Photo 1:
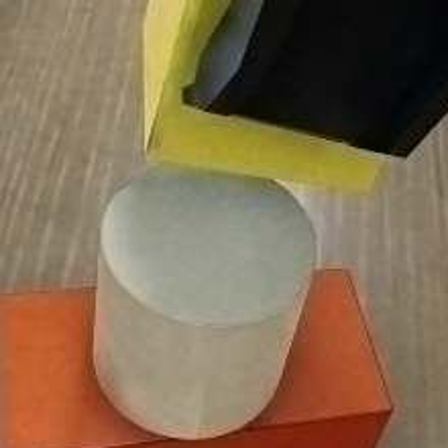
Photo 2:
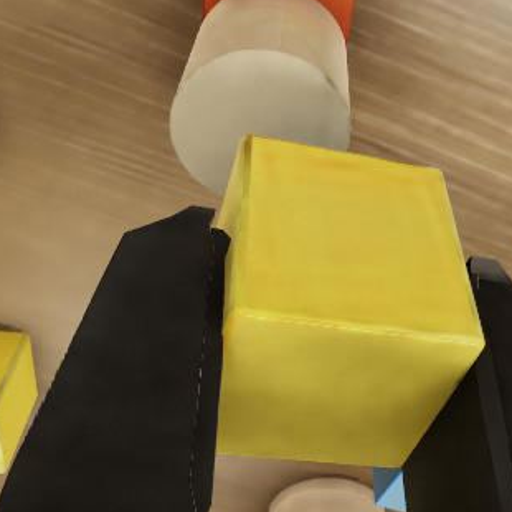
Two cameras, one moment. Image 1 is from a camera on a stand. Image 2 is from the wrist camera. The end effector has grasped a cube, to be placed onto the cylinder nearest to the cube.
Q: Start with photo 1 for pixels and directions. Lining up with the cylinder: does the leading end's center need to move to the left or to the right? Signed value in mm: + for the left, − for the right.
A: 1.9
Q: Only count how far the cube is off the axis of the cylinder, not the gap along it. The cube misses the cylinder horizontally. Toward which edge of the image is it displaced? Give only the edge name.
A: right
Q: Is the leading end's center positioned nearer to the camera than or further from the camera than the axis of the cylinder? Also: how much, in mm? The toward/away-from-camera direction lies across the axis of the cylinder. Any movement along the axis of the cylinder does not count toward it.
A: further, 11.5 mm
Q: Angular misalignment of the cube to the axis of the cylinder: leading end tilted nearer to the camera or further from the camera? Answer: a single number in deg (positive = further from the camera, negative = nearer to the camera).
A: -6
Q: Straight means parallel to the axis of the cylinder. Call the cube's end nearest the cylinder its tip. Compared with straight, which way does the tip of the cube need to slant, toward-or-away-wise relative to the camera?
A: Away from the camera
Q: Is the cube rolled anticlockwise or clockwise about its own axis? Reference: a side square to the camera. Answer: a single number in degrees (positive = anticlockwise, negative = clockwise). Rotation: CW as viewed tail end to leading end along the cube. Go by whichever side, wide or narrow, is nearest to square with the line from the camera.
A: 17
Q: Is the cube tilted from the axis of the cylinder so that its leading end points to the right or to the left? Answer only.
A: left
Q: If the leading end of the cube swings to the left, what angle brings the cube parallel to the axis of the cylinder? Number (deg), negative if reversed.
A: -6
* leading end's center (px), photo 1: (250, 105)
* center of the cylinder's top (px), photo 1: (211, 234)
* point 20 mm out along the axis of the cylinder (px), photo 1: (230, 131)
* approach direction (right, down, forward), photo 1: [-0.18, 0.67, 0.72]
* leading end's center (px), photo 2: (318, 220)
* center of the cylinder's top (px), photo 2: (260, 132)
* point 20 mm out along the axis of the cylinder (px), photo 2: (250, 207)
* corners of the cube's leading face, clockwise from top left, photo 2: (242, 129), (444, 167), (379, 294), (203, 269)
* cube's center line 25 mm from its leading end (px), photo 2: (327, 370)
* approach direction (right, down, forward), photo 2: [-0.02, -0.49, 0.87]
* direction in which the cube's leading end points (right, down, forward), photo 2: [-0.06, -0.60, 0.79]
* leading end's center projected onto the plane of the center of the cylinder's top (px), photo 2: (318, 167)
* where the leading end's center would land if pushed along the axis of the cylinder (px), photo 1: (236, 177)
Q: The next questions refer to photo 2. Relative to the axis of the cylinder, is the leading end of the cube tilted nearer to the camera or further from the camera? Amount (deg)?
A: nearer, 8°
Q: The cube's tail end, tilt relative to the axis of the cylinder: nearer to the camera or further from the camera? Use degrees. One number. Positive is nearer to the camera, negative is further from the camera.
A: -8
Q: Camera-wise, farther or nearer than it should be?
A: Farther
